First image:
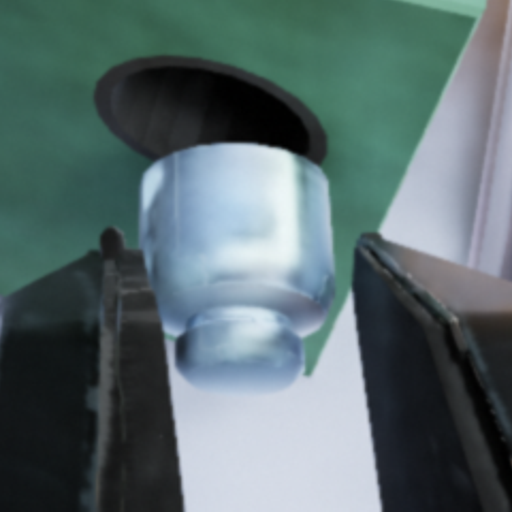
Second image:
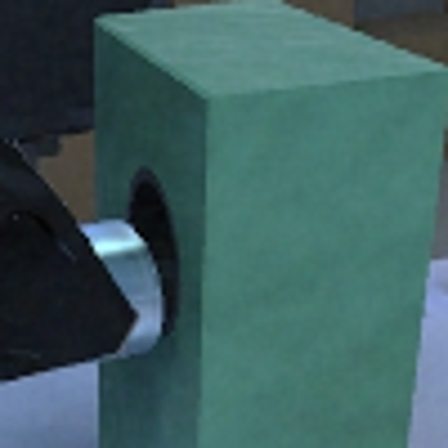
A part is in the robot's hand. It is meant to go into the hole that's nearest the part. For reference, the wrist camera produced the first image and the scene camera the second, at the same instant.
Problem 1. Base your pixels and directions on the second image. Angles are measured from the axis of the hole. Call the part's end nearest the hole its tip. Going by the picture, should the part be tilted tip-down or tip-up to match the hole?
tip-down

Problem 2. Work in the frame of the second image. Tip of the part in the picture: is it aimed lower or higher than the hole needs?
higher

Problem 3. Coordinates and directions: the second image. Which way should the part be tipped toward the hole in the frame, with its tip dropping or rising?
dropping

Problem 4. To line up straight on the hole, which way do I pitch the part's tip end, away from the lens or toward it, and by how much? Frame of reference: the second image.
Toward the lens, 14°

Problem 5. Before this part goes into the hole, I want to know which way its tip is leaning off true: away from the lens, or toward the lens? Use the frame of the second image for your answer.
Away from the lens

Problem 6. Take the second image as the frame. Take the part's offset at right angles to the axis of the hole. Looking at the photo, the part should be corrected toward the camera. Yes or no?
No

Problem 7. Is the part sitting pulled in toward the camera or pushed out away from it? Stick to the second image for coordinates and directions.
Pulled in toward the camera, 2.1 mm.

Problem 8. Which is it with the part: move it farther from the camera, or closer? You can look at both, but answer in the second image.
Move it farther from the camera, 2.1 mm.

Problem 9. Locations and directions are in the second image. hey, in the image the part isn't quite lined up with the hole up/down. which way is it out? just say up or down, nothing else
down
